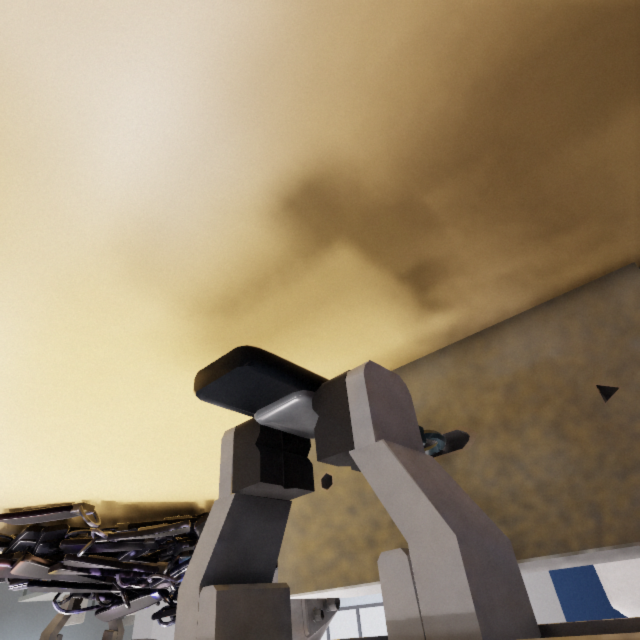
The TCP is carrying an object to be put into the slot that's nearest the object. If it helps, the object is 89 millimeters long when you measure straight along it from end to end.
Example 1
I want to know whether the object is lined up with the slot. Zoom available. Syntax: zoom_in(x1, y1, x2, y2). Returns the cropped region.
zoom_in(400, 390, 520, 510)
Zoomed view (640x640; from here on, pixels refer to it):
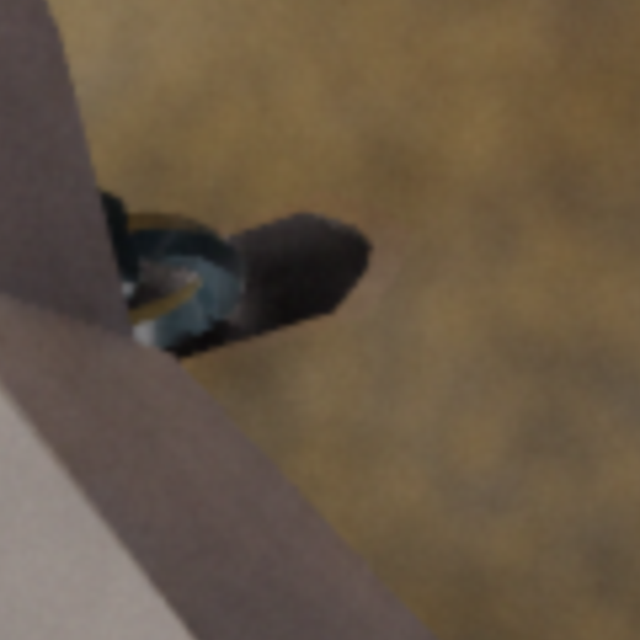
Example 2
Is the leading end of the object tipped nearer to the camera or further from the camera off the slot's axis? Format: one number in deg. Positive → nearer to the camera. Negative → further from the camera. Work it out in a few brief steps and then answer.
Leading end at (160, 333)
10 mm back along its center line: (82, 302)
If it were straight, that would be at (80, 298)
The difference has a component of 2.9 px nearer to the camera
At about 14.8 px/mm, that's 2.9 / 14.8 = 0.2 mm
Its back end leans asin(0.2 / 10) = 1° that way, so its leading end points further from the camera
=> -1
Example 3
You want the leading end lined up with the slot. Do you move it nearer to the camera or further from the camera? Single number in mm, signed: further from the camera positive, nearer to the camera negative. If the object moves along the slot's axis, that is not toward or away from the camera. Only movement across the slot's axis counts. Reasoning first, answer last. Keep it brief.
Leading end at (160, 333), slot at (222, 291)
Gap along the axis ≈ 11.5 mm
Pushed straight in, it lands at (243, 369)
Its miss has a component of 46.7 px nearer to the camera
Scale that way ≈ 14.03 px/mm
Offset = 46.7 / 14.03 = 3.3 mm
=> 3.3
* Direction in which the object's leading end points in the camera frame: [0.65, 0.39, 0.65]
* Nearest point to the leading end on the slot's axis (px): (140, 252)
